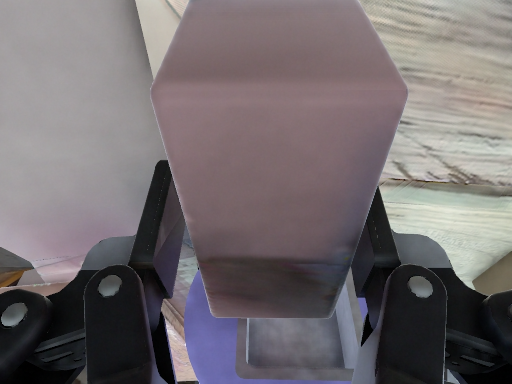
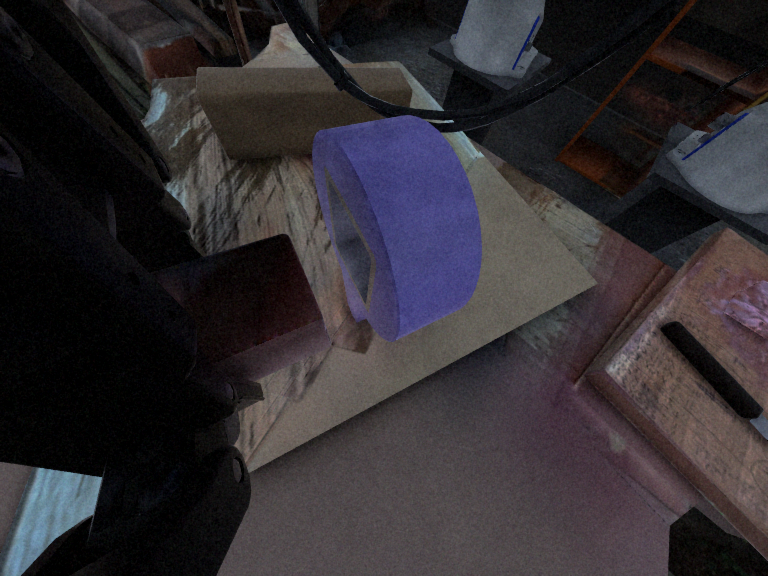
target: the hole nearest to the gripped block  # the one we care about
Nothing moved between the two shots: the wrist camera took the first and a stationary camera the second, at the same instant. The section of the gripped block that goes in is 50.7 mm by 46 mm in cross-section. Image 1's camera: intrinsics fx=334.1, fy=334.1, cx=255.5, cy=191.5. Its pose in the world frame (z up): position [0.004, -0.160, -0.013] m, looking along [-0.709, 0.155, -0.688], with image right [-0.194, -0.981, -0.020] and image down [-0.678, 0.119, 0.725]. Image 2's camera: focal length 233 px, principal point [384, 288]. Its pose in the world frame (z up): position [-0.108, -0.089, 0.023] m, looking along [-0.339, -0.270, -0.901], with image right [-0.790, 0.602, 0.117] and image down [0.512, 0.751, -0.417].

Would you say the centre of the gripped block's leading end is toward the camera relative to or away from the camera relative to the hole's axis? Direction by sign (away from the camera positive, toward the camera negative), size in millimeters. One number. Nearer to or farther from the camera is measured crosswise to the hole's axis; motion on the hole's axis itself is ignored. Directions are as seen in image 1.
6
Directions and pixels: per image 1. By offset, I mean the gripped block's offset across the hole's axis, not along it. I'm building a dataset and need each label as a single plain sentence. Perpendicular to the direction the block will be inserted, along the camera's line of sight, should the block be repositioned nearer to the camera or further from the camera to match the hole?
It should be repositioned nearer to the camera.
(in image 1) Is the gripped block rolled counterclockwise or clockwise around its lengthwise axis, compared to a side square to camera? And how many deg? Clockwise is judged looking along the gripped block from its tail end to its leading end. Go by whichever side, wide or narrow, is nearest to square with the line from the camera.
counterclockwise, 3°
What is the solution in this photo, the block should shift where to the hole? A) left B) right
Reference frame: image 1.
B
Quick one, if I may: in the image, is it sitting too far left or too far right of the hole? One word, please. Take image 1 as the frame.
left
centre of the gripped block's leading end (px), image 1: [270, 261]
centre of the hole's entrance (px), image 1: [298, 306]
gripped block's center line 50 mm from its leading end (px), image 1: [273, 178]
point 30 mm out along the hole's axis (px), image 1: [305, 273]
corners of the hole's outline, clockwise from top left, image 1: [248, 257], [341, 258], [362, 368], [245, 367]
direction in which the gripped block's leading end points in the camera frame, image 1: [0.01, 0.68, 0.73]
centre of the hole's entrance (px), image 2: [349, 249]
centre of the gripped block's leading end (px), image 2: [313, 295]
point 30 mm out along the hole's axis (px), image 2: [292, 268]
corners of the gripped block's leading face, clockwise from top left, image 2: [287, 230], [323, 318], [333, 345], [307, 281]
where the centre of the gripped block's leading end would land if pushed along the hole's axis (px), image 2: [359, 277]
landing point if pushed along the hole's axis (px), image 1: [268, 290]
